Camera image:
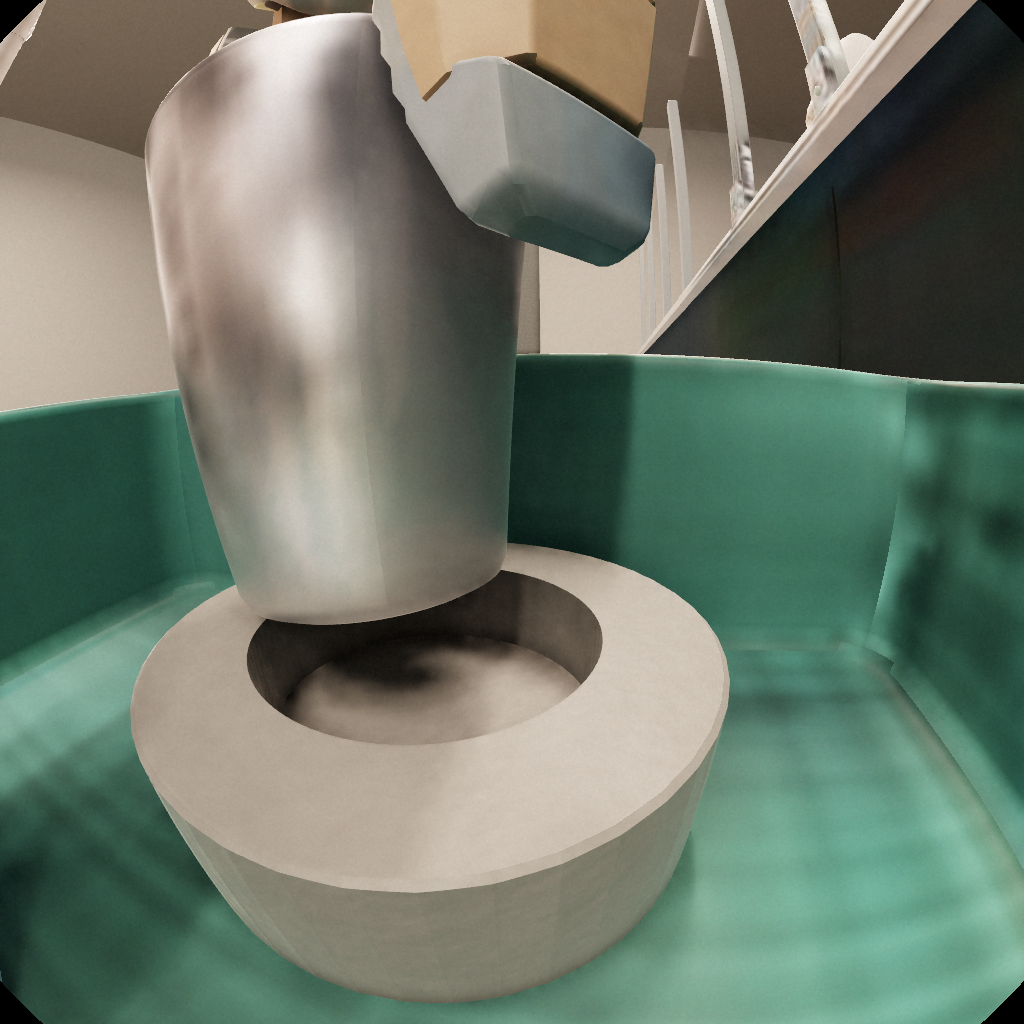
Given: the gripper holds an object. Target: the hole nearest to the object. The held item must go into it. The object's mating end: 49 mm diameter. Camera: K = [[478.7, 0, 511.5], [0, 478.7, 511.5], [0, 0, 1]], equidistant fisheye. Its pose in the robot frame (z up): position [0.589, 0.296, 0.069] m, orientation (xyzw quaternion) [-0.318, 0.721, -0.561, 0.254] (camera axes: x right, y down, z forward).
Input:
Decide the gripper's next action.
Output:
Swing the object's top 4° to the right and 7° toward the viewer, pivoting on its leading end. Shift the object 6.9 mm to the right and 9.9 mm toward the viewer. Then slide it straight in.
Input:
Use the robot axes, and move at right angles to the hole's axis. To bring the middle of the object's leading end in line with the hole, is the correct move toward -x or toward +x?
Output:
-x
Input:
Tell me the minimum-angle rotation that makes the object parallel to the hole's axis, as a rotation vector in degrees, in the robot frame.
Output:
[0, -7, 0]
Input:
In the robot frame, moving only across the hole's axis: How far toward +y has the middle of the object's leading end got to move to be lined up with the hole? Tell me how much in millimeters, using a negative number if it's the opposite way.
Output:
-1.7
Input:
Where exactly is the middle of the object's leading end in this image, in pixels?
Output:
(374, 581)
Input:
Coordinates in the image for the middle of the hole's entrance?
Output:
(422, 626)
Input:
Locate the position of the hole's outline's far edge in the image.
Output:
(410, 566)
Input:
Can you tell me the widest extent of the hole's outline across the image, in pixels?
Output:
356 px
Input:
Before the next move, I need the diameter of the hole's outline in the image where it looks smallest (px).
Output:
177 px
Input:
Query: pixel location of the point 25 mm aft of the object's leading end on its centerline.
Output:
(353, 430)
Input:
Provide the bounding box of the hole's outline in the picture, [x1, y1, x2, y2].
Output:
[246, 565, 601, 743]
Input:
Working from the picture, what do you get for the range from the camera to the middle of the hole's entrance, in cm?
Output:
7.4 cm
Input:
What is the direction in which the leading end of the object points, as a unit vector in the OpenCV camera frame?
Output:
[0.10, 0.98, 0.15]
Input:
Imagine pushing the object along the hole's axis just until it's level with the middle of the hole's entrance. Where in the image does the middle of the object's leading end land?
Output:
(376, 604)
